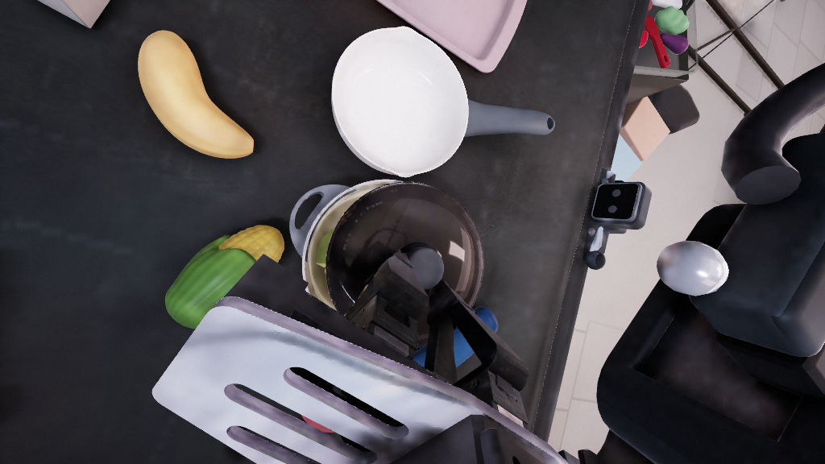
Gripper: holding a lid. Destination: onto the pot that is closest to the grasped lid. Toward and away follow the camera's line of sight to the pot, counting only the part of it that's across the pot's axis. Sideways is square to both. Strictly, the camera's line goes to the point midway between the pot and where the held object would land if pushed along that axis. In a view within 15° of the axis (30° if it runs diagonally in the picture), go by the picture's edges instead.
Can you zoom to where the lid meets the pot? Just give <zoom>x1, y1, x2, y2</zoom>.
<zoom>240, 100, 580, 440</zoom>
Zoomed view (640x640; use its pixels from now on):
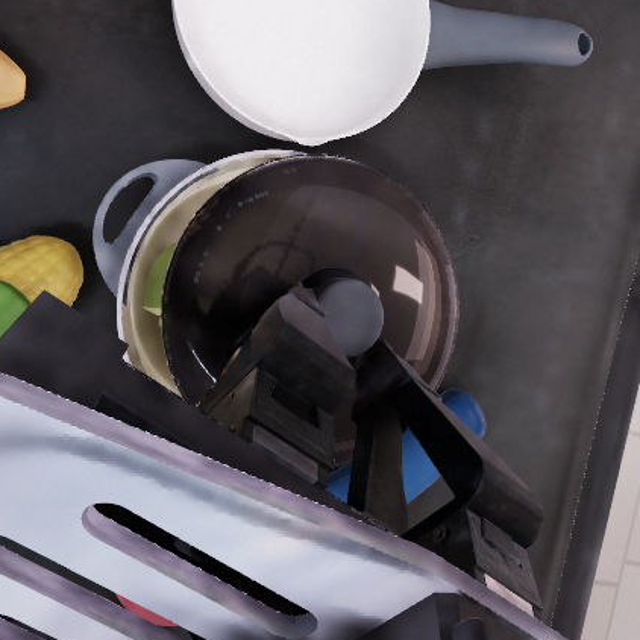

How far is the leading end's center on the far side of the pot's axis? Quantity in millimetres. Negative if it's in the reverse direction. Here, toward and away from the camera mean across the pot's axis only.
12.3

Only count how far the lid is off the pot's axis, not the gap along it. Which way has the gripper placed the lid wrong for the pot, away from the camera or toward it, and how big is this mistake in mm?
Away from the camera, 12.3 mm.

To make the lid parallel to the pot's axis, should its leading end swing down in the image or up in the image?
Up

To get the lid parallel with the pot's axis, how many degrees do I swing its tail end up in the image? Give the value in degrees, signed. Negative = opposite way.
-2

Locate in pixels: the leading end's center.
(318, 309)

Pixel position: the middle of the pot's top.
(283, 306)

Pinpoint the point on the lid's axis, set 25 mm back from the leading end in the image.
(343, 315)

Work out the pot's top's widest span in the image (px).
317 px

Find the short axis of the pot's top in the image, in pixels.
302 px

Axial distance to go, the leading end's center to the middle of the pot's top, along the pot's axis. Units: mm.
3.6 mm

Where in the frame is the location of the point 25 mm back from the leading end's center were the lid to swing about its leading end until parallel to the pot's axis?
(343, 317)

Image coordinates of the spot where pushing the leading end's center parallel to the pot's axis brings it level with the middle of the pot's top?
(315, 308)

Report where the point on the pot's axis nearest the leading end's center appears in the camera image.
(285, 307)

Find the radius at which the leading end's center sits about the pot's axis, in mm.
12.8 mm
